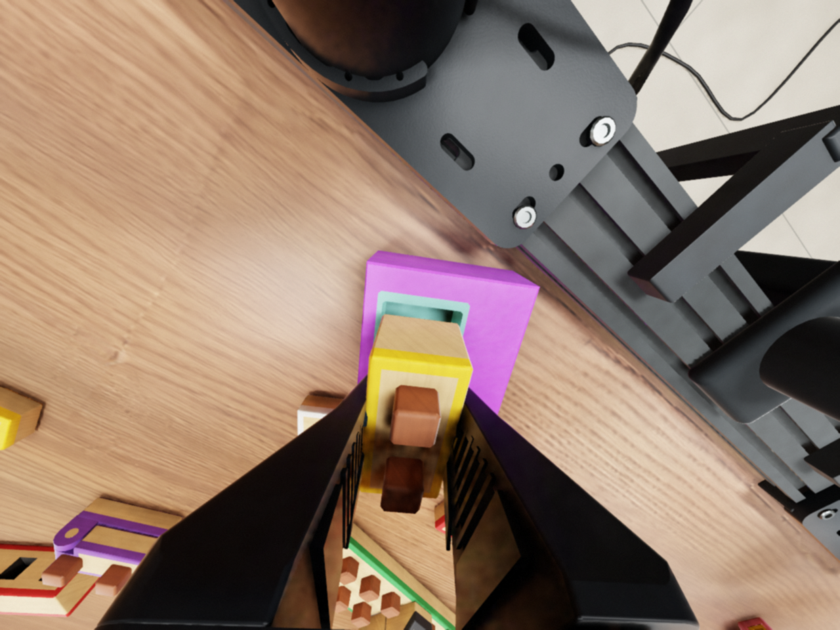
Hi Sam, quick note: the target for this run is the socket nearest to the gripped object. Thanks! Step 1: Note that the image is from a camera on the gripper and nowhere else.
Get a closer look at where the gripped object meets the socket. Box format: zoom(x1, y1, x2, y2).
zoom(310, 270, 560, 520)
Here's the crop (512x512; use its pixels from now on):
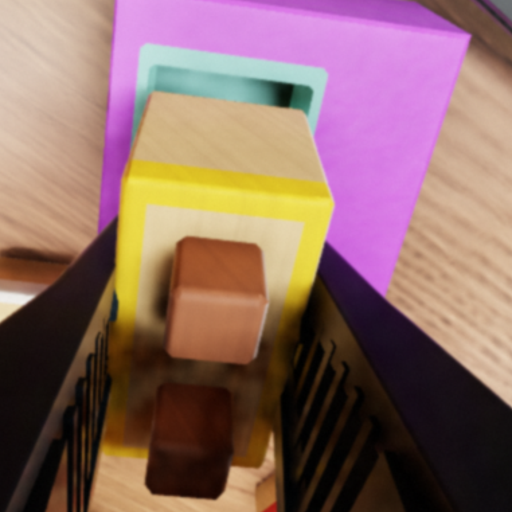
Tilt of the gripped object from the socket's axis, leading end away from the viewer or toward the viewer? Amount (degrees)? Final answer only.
2.4° toward
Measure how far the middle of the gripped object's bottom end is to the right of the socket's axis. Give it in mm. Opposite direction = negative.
-0.5
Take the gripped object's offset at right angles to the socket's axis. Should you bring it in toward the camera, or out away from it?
Out away from it
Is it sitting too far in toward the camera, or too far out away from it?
Too far in toward the camera
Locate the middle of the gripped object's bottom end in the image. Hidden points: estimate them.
(208, 226)
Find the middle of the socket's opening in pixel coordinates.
(210, 208)
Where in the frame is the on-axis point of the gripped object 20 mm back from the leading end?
(205, 294)
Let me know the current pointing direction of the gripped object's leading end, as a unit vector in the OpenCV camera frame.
[0.00, -0.40, 0.91]
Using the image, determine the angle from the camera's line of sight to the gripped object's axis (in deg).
38.2
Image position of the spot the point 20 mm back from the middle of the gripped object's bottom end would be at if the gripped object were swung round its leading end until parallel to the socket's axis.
(206, 290)
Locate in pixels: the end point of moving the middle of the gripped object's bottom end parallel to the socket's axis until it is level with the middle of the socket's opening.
(208, 205)
